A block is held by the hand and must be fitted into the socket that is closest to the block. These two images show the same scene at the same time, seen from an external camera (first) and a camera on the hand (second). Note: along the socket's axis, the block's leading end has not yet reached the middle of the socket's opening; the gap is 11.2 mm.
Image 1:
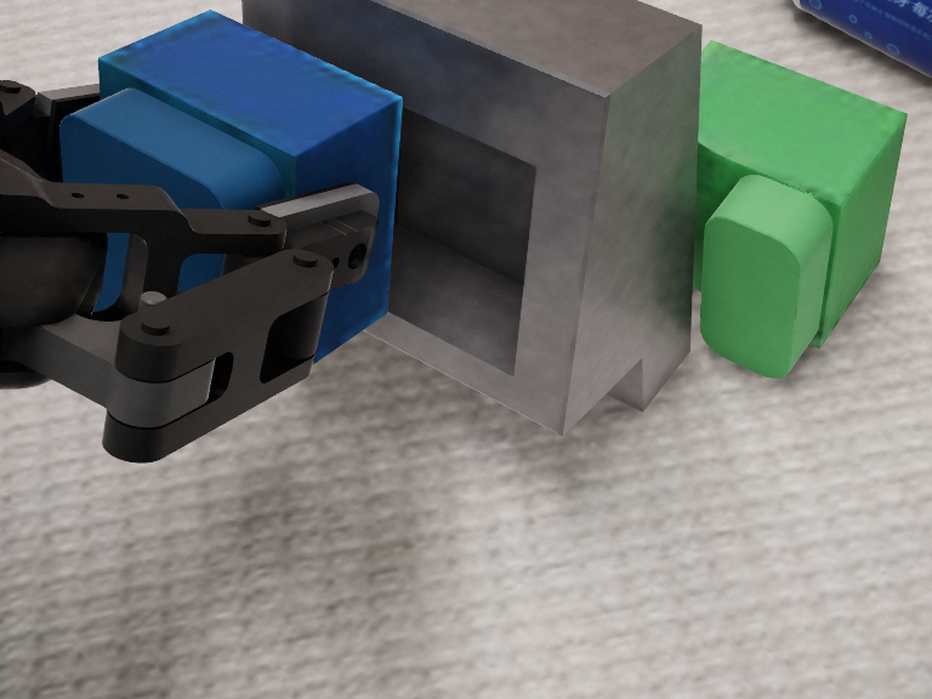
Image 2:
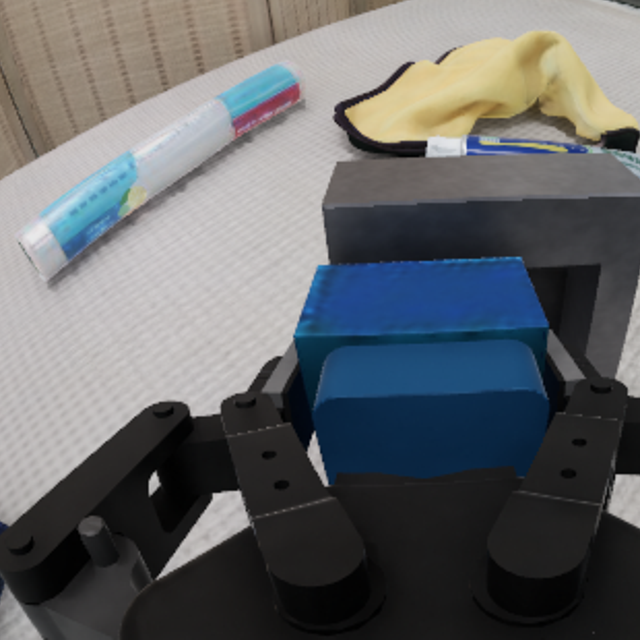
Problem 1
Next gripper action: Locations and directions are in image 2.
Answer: Tilt the block's back end 3° to the far side, pivoting on its leading end. Shift the block 28.6 mm right and 16.1 mm to the far side. Then push it straight in.
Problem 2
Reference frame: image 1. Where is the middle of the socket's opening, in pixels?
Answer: (420,227)
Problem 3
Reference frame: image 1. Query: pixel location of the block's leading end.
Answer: (300,163)
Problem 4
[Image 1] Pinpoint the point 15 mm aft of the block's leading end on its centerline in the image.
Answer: (260,186)
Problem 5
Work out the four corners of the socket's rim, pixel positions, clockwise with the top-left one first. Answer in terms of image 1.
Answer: (323,71), (536,166), (513,377), (323,278)
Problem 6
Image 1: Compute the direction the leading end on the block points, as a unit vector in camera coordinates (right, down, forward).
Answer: [0.60, -0.45, 0.66]
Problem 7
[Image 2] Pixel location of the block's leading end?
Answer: (423,345)
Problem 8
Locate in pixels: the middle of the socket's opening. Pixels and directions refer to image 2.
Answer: (505,345)
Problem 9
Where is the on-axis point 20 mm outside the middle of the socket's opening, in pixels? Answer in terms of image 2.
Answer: (515,382)
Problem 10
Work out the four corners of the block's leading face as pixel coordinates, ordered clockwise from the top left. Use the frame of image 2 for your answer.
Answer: (317,264), (520,256), (510,409), (342,416)
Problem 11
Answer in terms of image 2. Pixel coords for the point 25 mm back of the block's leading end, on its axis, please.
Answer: (424,396)
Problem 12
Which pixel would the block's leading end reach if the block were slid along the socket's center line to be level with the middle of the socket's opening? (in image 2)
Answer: (421,325)
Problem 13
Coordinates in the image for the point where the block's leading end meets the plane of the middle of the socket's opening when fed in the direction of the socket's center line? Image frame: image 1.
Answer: (328,145)
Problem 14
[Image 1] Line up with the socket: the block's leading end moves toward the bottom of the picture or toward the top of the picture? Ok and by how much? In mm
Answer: Down, 30.7 mm
